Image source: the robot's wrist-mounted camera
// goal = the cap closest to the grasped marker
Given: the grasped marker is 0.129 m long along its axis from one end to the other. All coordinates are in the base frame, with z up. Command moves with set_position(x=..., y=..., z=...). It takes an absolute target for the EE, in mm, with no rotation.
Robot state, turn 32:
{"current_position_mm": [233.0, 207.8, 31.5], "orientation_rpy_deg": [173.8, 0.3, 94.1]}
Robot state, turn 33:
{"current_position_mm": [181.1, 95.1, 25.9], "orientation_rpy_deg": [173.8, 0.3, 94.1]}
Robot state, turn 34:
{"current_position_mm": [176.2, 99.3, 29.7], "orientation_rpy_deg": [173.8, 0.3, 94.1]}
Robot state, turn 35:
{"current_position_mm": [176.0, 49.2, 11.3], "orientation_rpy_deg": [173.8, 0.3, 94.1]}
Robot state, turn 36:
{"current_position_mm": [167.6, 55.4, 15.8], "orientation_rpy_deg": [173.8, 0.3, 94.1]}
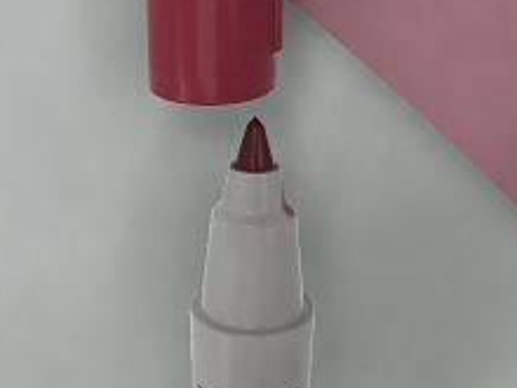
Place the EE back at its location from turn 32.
set_position(x=233.0, y=207.8, z=31.5)
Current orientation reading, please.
[173.8, 0.3, 94.1]
